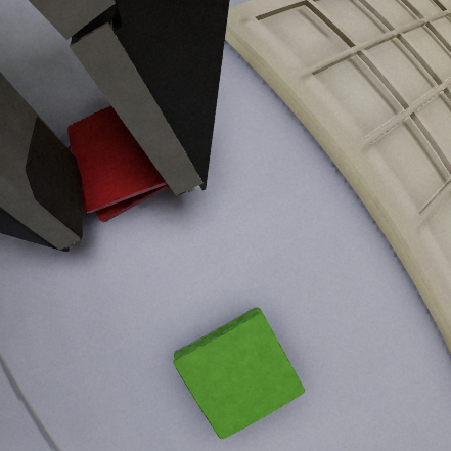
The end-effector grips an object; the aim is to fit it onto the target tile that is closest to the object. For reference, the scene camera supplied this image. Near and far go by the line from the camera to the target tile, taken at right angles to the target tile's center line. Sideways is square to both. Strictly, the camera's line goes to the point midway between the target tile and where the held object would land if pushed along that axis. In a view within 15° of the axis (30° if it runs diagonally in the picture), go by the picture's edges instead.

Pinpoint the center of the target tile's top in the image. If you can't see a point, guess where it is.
(121, 160)
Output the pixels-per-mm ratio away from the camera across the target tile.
3.2
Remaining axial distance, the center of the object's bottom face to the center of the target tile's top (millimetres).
6.3 mm
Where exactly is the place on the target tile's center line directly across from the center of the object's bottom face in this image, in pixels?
(116, 151)
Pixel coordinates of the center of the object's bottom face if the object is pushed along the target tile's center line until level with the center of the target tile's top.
(124, 161)
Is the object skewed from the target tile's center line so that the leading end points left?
no
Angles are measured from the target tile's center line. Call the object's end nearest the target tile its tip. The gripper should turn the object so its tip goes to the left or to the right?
So the tip goes to the left.
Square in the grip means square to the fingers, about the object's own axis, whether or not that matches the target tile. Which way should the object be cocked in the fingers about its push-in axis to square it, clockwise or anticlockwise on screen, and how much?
anticlockwise, 5°
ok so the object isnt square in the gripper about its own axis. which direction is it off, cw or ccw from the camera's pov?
cw
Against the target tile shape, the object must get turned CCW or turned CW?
CCW
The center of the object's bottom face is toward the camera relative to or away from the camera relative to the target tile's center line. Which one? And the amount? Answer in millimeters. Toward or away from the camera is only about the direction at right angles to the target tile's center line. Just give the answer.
toward, 0.6 mm
